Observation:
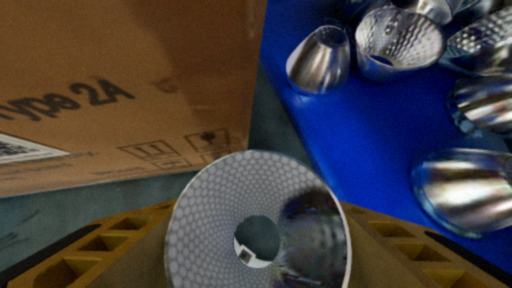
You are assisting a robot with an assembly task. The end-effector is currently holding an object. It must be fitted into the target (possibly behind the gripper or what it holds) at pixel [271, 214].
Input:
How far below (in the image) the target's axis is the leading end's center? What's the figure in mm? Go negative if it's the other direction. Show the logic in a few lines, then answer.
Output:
Leading end at (257, 239), target at (271, 214)
Gap along the axis ≈ 38.3 mm
Pushed straight in, it lands at (254, 234)
Its miss has a component of 19.8 px down in the image
Scale that way ≈ 1.3 px/mm
Offset = 19.8 / 1.3 = 15.2 mm
So: 15.2
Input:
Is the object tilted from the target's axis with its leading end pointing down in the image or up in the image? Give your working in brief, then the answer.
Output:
Leading end at (257, 239)
30 mm back along its center line: (257, 231)
If it were straight, that would be at (260, 247)
The difference has a component of 16.3 px up in the image
At about 2.34 px/mm, that's 16.3 / 2.34 = 7.0 mm
Its tail end leans asin(7.0 / 30) = 13° that way, so its leading end points down in the image
So: down
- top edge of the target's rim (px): (269, 172)
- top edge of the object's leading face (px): (257, 212)
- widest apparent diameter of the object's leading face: 60 px
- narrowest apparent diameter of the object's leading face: 53 px
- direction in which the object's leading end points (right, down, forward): [0.00, 0.58, 0.82]
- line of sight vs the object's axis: 7°
